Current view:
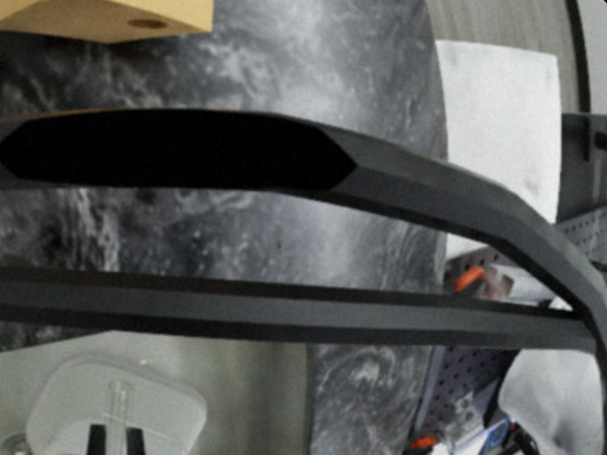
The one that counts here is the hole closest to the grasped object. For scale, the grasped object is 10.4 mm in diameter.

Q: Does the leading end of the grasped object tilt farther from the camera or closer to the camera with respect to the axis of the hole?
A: Farther
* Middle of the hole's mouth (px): [147, 24]
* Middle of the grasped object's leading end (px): [121, 385]
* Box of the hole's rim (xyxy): [127, 19, 167, 28]
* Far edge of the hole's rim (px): [147, 28]
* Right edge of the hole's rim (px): [168, 25]
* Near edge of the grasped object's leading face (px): [120, 391]
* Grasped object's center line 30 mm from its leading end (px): [115, 446]
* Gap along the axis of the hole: 124.8 mm
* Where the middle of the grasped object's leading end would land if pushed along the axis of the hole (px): [149, 27]
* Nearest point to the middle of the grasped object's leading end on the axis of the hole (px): [119, 392]
